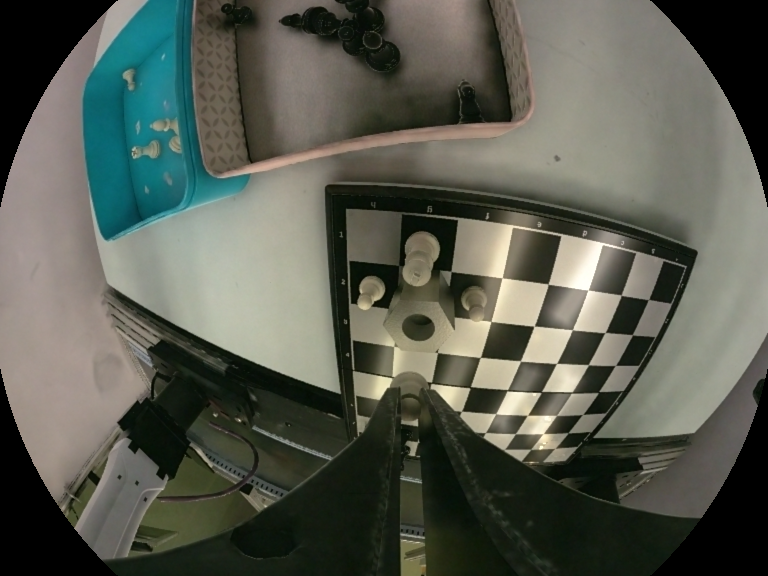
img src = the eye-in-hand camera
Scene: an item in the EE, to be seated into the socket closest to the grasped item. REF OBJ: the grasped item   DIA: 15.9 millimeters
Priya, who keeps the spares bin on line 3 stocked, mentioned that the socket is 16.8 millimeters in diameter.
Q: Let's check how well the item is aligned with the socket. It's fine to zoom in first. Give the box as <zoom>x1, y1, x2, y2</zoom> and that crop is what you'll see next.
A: <zoom>320, 260, 550, 490</zoom>
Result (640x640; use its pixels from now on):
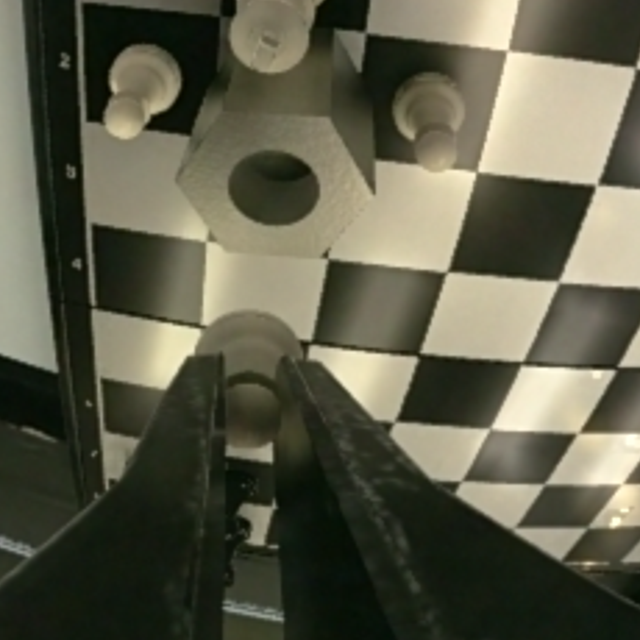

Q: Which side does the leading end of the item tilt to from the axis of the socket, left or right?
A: Left

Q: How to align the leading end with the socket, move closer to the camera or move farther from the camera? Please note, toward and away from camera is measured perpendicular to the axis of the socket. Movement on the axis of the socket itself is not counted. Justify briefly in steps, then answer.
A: Leading end at (248, 358), socket at (273, 189)
Gap along the axis ≈ 36.6 mm
Pushed straight in, it lands at (274, 210)
Its miss has a component of 20.9 px farther from the camera
Scale that way ≈ 4.4 px/mm
Offset = 20.9 / 4.4 = 4.7 mm
So: Closer

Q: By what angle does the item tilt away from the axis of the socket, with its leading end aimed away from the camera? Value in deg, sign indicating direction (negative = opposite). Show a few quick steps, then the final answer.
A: If it were straight, the item would be seen about 49° from end-on
It's seen about 21° from end-on
Its tail end leans 49 - 21 = 28° closer to the camera, so its leading end points farther from the camera
So: 28
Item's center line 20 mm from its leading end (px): (247, 416)
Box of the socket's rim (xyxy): [227, 150, 320, 226]
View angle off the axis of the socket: 36°
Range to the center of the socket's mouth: 13.7 cm
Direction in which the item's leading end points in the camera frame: [0.09, 0.00, 1.00]
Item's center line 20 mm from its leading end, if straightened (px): (226, 469)
